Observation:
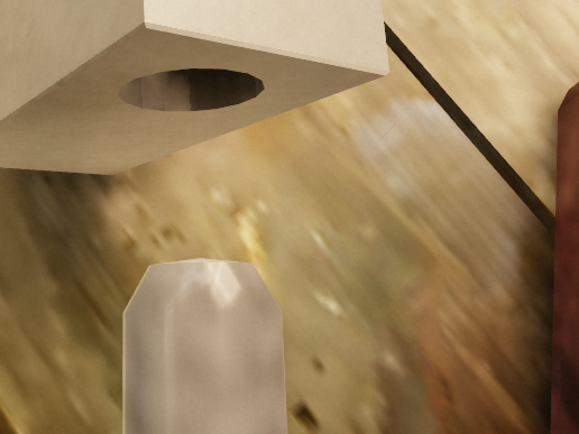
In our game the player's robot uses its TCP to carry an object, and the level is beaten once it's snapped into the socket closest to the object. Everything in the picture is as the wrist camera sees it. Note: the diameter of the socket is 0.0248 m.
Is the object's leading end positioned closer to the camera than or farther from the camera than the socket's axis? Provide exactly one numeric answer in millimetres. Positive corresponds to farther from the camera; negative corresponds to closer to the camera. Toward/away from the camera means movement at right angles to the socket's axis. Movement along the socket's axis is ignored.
-6.4
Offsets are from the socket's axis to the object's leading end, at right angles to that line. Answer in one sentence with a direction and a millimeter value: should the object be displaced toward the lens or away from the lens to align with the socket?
It should be displaced 6.4 mm away from the lens.
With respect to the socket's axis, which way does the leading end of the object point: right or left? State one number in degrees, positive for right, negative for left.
1
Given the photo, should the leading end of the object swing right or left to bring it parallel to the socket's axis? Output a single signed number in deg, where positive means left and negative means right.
1
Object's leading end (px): (200, 258)
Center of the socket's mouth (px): (191, 92)
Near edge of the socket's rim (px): (189, 68)
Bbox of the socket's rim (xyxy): [118, 68, 263, 111]
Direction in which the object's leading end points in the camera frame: [-0.01, -0.97, 0.22]
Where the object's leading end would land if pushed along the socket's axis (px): (192, 80)
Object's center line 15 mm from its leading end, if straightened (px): (206, 360)
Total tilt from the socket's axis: 1 degree
